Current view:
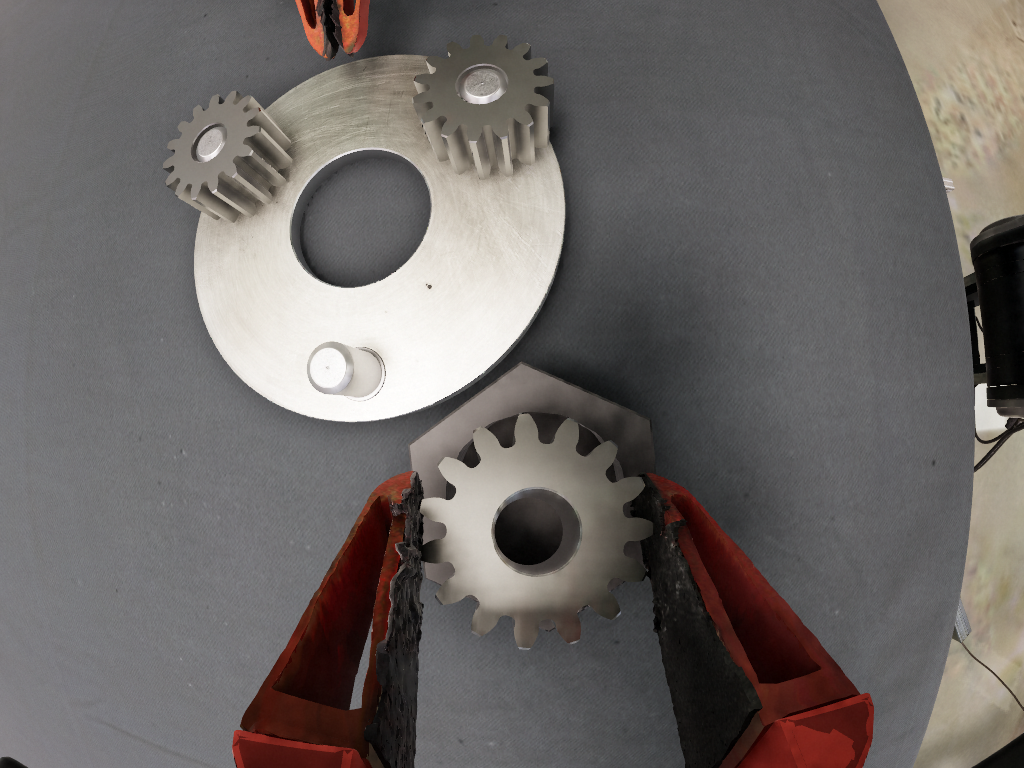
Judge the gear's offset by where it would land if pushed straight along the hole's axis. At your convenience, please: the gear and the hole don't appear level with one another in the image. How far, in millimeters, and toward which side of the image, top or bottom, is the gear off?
Toward the bottom, 5 mm
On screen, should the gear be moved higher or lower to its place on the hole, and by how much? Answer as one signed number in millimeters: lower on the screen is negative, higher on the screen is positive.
+5 mm
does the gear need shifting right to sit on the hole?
yes
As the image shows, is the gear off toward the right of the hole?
No
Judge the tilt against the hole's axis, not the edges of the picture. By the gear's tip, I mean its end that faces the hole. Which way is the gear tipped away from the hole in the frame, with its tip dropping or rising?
dropping
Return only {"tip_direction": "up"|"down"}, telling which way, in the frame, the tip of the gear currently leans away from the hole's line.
{"tip_direction": "down"}
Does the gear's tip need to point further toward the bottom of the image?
No
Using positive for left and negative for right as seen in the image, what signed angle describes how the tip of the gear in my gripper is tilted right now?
4°
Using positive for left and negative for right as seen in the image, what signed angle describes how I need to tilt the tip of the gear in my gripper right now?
-4°
